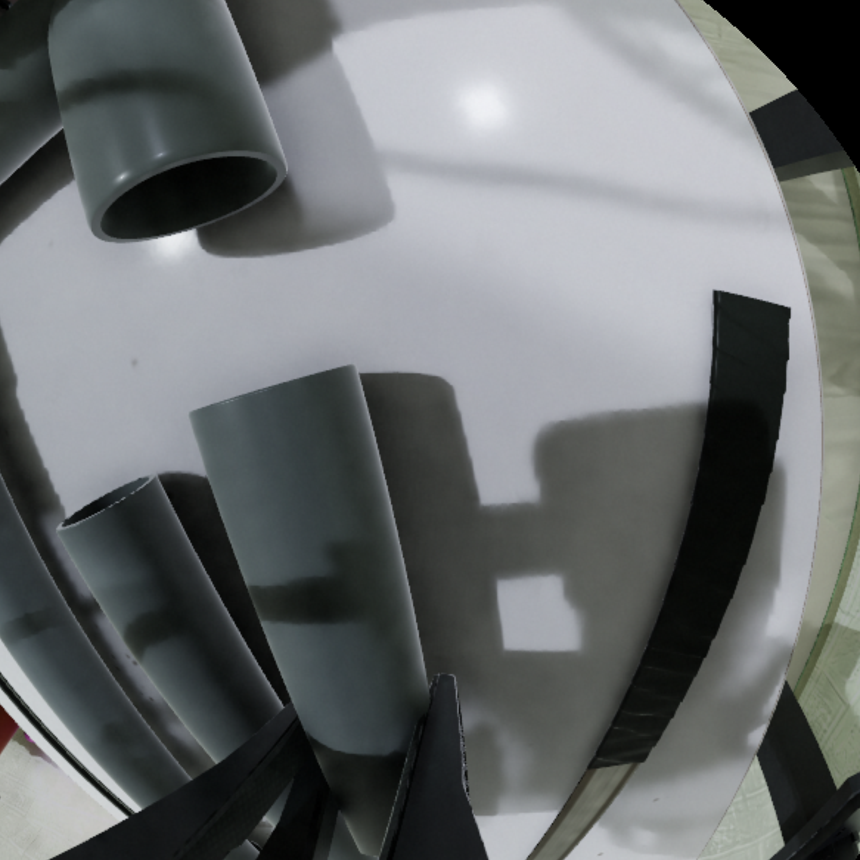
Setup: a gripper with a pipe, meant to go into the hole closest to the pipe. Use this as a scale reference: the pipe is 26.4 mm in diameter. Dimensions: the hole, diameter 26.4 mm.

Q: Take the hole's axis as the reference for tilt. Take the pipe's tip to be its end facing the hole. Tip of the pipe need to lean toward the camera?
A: Yes
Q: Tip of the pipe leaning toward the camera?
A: No
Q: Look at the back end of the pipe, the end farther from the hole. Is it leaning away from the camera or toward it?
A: Toward it
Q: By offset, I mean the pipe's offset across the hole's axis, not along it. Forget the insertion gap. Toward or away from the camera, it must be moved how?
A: Away from the camera
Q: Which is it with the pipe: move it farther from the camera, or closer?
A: Move it farther from the camera, 3 mm.
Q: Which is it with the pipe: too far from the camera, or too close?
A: Too close to the camera, 3 mm.
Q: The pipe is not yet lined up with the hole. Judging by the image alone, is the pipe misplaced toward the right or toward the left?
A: Toward the right
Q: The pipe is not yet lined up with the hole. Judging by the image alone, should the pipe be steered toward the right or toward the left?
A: Toward the left
